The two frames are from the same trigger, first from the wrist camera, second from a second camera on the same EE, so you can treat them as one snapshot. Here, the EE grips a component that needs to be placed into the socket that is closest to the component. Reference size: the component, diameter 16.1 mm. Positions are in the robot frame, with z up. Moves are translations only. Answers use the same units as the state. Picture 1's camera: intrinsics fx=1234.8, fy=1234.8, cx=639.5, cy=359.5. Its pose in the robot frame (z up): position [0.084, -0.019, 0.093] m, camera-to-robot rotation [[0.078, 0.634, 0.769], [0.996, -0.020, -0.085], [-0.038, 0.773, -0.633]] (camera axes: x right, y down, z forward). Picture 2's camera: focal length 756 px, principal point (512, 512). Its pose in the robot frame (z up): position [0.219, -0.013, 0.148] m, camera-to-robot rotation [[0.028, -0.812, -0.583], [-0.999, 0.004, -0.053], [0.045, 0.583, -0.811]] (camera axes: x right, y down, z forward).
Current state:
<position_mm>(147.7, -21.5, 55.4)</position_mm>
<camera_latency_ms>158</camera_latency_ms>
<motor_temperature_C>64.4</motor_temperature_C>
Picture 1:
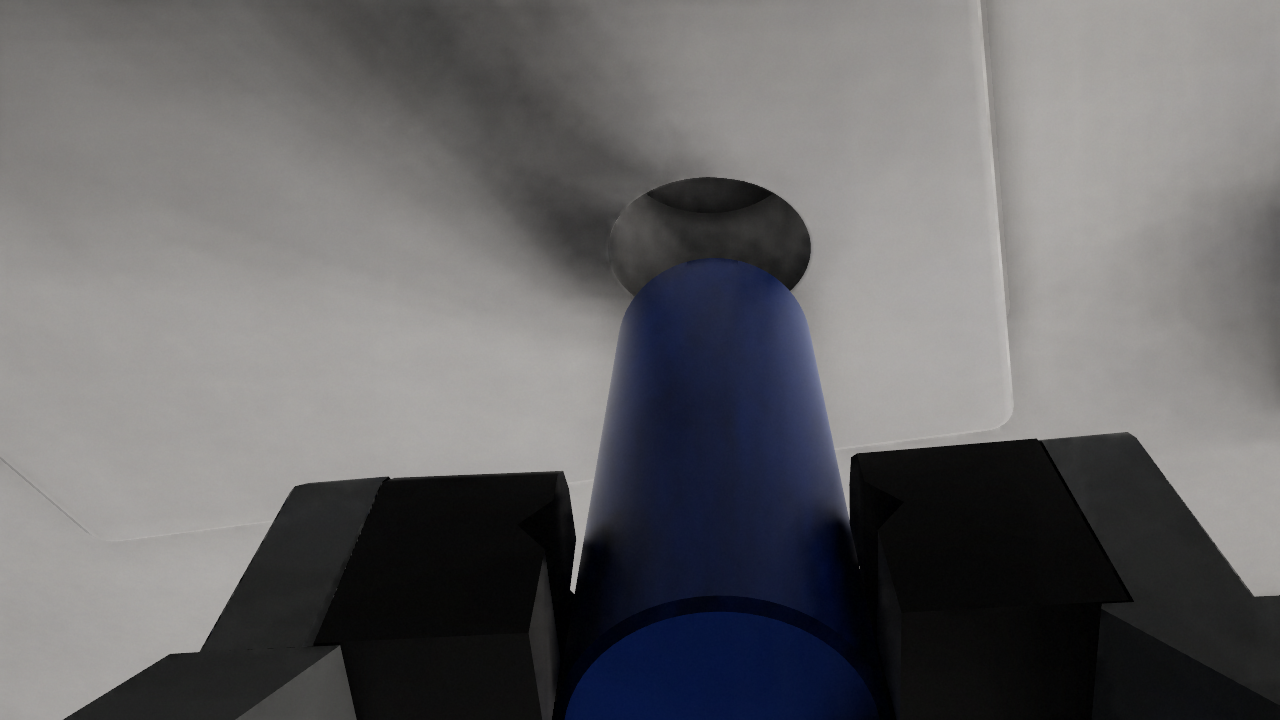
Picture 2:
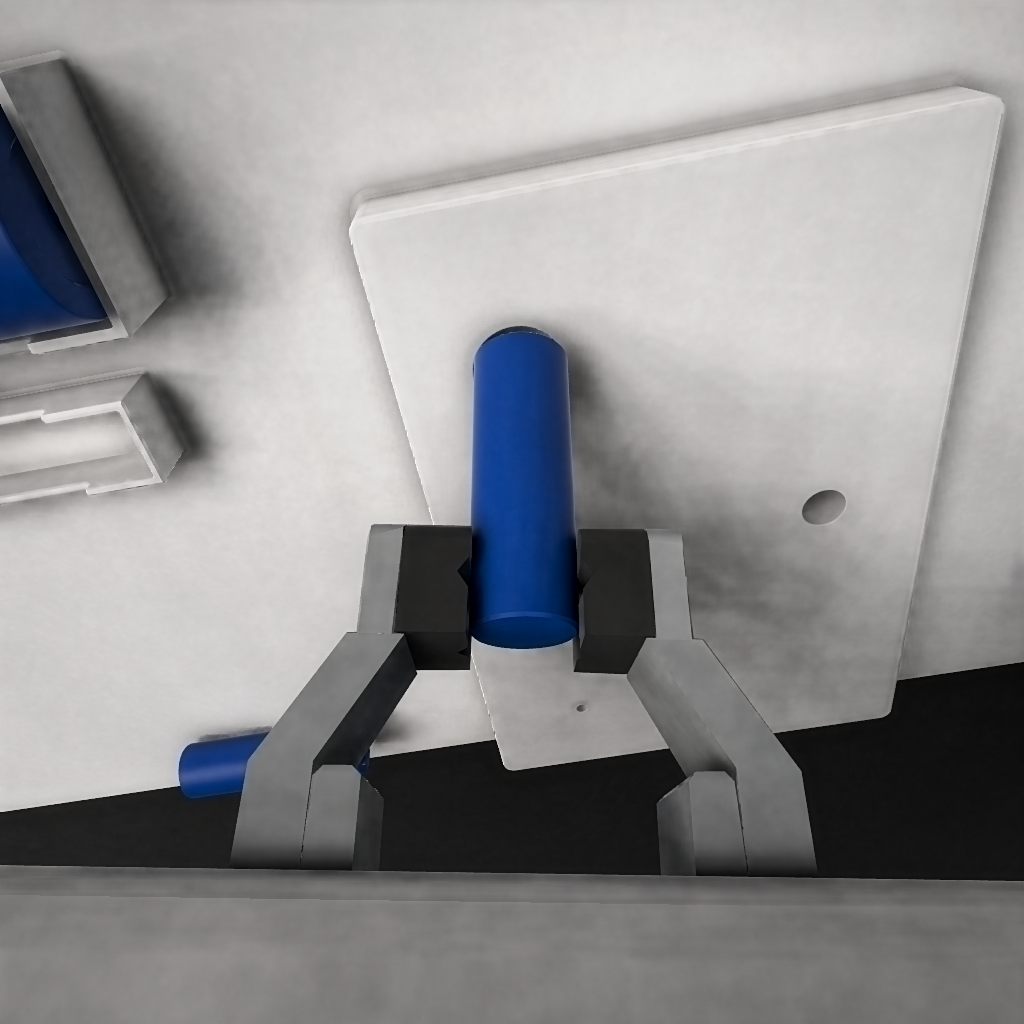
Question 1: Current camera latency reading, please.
158 ms

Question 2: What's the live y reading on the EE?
-21.5 mm

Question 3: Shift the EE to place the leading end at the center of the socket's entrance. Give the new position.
(142.9, -21.8, 49.1)
